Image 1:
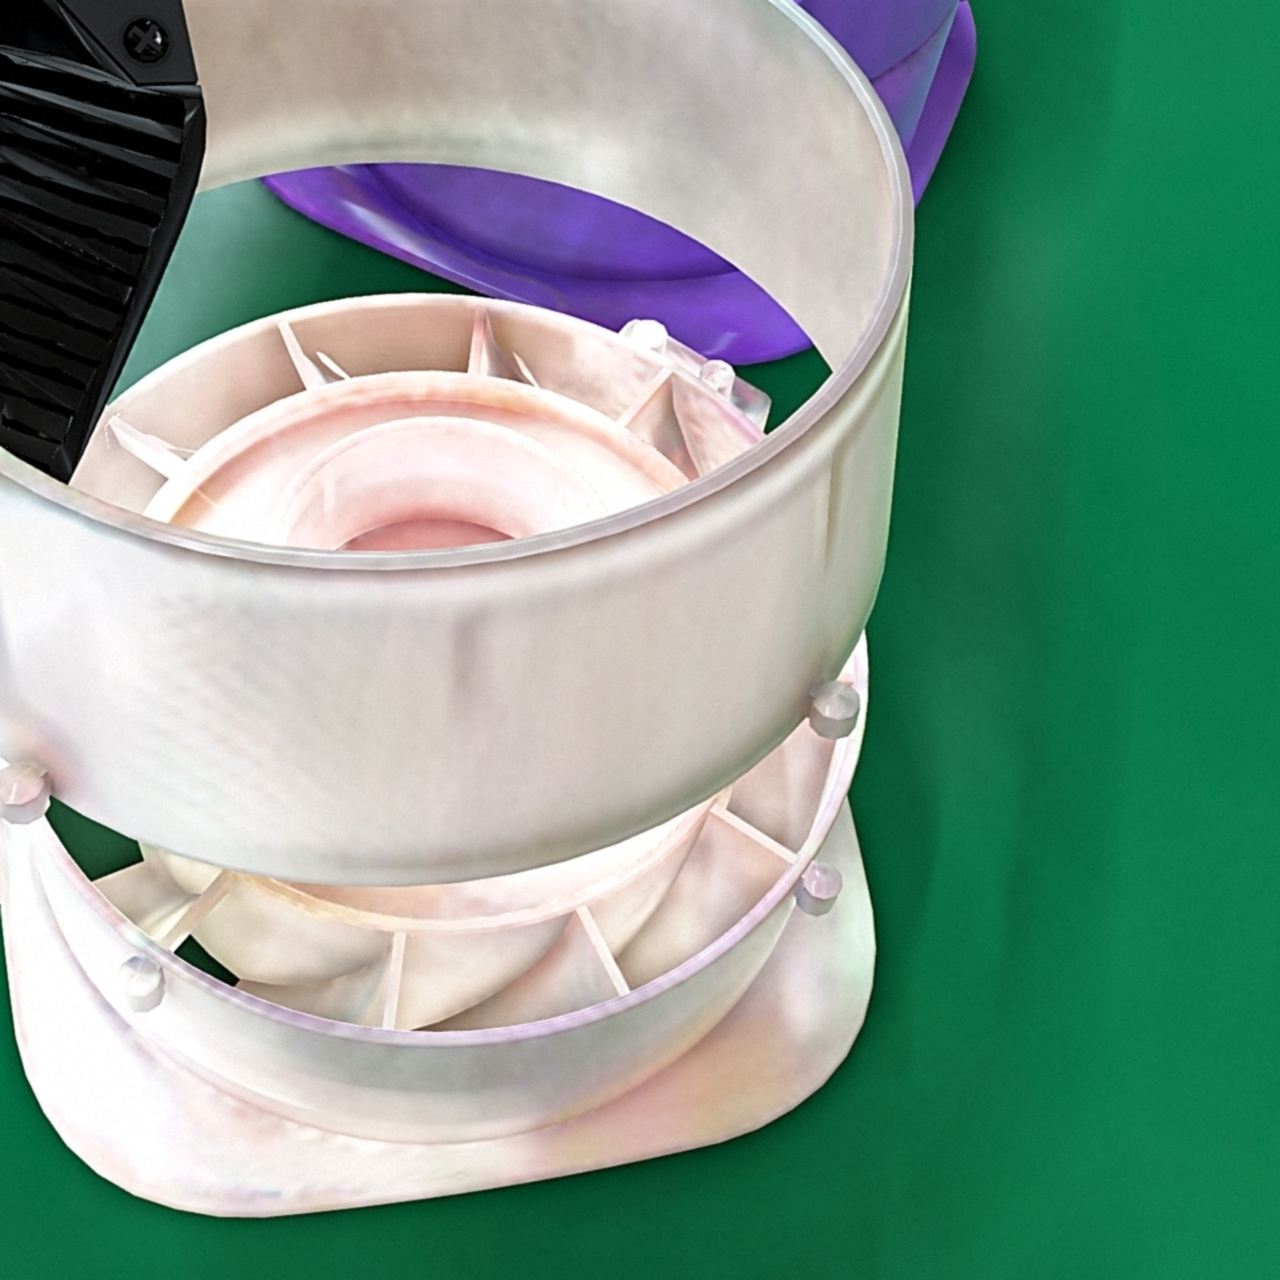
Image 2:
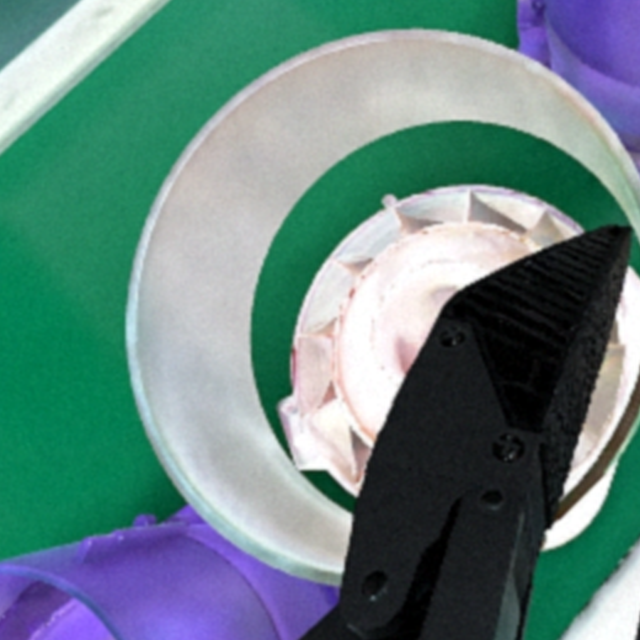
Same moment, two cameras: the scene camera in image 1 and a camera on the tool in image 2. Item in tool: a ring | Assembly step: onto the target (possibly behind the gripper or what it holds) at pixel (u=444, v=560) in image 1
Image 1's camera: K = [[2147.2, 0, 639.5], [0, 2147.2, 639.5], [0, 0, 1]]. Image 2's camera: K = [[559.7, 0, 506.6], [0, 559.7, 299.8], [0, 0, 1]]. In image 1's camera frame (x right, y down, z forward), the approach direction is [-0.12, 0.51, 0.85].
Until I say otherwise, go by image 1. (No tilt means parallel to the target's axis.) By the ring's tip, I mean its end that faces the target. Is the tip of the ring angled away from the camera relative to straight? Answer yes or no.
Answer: no

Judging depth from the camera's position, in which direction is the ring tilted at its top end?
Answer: Away from the camera's position

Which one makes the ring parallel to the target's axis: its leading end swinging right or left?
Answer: Left

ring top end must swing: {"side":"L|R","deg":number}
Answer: {"side":"R","deg":2.8}

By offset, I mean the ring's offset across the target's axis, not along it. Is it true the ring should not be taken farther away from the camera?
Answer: No

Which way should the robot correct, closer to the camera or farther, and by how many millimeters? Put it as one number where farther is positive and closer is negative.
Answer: +1 mm
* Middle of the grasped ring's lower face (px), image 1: (398, 469)
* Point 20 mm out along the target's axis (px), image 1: (450, 476)
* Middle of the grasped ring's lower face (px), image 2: (440, 317)
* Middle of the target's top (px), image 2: (440, 327)
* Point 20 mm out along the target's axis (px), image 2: (422, 310)
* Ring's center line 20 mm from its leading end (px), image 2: (417, 307)
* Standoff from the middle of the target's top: 22 mm
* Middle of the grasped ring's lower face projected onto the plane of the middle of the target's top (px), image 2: (458, 335)
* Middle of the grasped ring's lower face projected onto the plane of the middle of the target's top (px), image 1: (395, 561)
